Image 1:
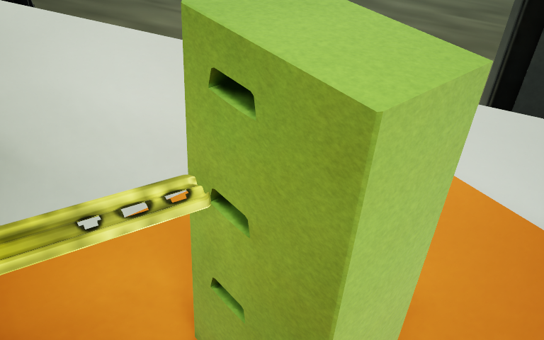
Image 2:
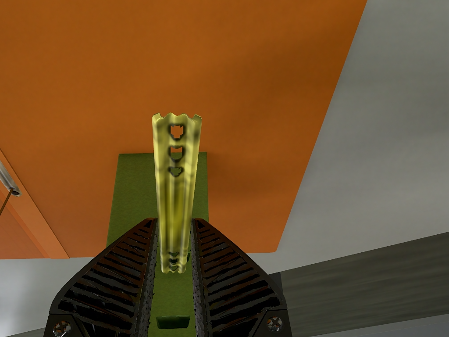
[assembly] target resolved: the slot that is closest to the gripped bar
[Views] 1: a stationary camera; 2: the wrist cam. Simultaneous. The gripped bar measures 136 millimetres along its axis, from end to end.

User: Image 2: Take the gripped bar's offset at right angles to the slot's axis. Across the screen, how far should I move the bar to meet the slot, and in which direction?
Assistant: 2.4 mm to the right
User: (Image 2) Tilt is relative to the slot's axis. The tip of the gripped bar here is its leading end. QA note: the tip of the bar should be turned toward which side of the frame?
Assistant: Right
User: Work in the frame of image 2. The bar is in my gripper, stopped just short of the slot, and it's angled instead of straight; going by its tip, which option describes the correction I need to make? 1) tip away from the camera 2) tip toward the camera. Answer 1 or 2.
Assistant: 2
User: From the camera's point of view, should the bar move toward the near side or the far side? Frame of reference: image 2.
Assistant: Toward the far side.
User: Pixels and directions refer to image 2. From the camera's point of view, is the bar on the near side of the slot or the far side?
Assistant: The near side.
